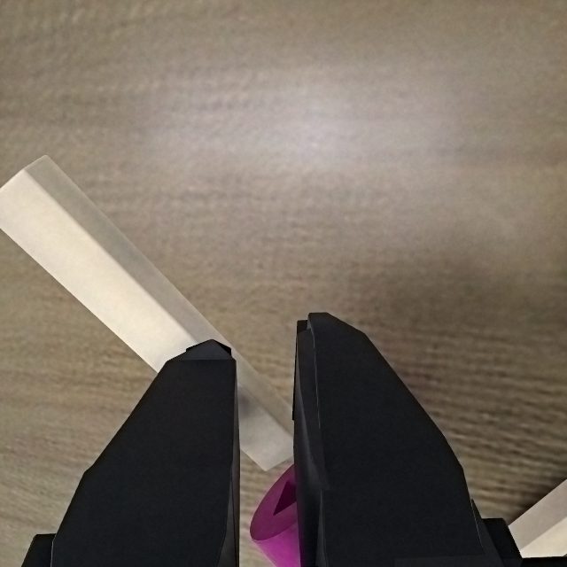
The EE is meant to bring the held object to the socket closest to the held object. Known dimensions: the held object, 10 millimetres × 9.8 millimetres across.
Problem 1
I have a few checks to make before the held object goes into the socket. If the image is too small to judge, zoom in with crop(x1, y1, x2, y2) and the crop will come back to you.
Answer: crop(180, 357, 390, 567)
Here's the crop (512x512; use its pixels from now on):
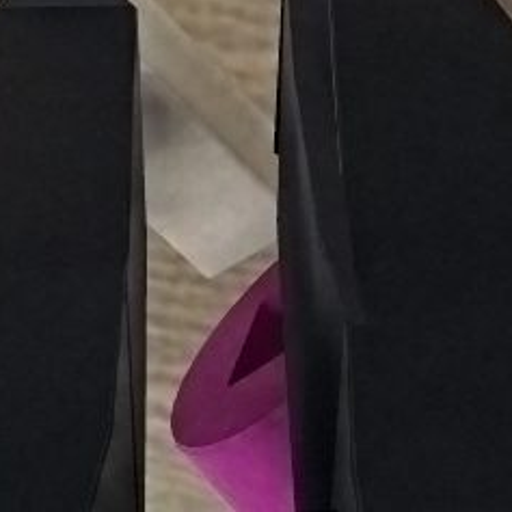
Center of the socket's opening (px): (294, 310)
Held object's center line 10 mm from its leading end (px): (180, 139)
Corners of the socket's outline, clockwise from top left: (261, 300), (359, 235), (332, 322), (225, 390)
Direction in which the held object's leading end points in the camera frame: [0.59, 0.70, 0.39]
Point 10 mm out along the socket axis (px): (215, 221)
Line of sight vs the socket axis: 72°
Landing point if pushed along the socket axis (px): (318, 284)
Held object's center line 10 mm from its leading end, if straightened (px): (175, 122)
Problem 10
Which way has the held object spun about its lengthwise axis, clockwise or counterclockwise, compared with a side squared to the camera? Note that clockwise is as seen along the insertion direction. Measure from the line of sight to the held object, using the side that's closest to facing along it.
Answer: Clockwise
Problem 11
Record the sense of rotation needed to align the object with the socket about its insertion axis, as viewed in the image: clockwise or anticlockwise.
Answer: clockwise
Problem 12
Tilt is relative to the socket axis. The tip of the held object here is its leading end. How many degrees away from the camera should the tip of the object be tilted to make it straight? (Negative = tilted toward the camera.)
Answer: -21°
